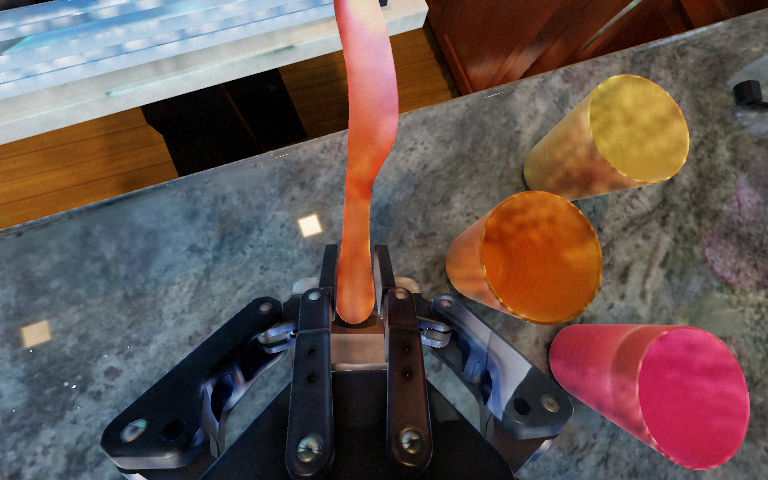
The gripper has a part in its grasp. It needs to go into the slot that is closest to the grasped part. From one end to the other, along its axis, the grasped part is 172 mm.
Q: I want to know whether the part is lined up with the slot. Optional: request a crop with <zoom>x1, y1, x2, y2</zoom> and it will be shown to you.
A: <zoom>250, 210, 420, 380</zoom>
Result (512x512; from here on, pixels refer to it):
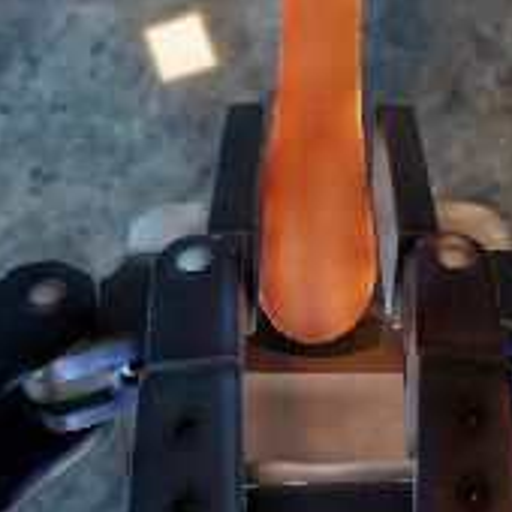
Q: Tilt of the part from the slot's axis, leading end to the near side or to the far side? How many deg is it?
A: 5° to the far side
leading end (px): (312,332)
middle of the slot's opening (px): (315,336)
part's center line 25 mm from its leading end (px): (317,238)
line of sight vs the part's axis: 46°
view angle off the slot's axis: 51°
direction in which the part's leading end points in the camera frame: [-0.09, 0.88, 0.46]
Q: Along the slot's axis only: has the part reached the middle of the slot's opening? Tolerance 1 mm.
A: yes
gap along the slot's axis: 1.0 mm
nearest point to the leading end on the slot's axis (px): (316,332)
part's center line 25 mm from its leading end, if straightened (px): (319,232)
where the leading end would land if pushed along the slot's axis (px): (312,336)
